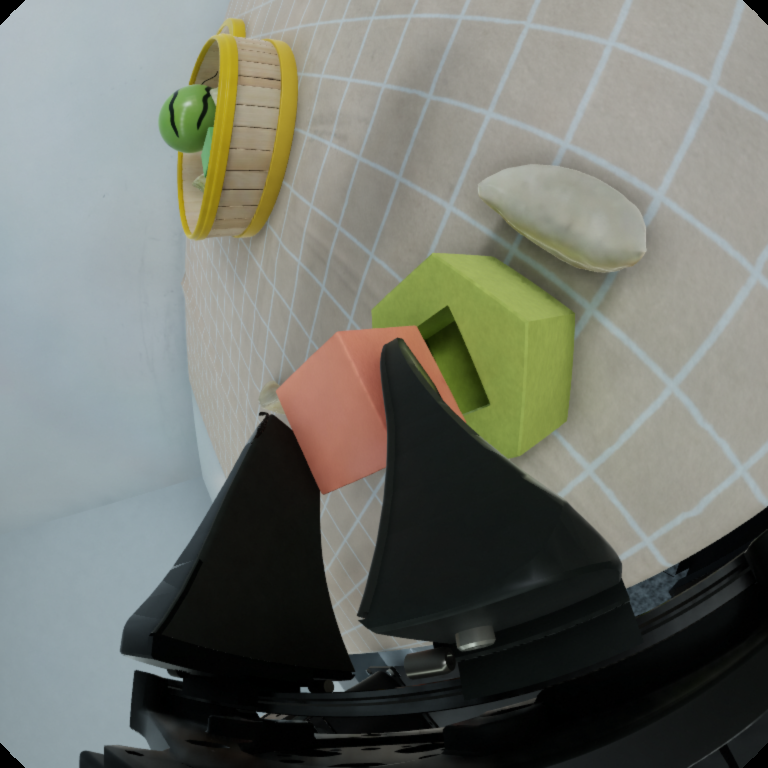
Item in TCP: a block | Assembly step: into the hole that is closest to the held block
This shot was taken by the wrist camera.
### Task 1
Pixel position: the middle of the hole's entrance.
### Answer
(435, 372)
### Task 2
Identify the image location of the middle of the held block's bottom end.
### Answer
(404, 396)
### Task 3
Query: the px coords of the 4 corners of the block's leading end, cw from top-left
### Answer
(351, 374), (416, 324), (468, 423), (393, 459)
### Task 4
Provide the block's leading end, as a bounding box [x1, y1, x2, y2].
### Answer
[351, 324, 468, 459]
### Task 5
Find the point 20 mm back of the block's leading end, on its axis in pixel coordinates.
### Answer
(364, 409)
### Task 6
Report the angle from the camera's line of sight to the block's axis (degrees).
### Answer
38
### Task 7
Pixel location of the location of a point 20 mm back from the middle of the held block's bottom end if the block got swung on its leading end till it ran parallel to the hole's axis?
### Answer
(355, 412)
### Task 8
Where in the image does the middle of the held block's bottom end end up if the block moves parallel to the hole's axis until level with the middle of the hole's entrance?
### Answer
(434, 386)
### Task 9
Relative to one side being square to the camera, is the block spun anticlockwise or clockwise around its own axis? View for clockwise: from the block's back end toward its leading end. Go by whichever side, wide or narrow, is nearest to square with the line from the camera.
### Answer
anticlockwise
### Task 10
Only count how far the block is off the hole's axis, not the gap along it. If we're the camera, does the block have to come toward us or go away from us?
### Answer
toward us
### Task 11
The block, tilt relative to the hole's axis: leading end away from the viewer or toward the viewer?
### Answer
away
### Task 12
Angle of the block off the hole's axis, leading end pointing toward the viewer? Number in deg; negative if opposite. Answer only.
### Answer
-13
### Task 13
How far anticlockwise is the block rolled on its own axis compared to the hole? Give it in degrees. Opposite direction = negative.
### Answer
5
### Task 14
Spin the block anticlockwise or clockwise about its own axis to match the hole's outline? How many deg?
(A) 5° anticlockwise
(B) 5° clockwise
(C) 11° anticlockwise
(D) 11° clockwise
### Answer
B
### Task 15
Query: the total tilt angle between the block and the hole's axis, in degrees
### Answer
13
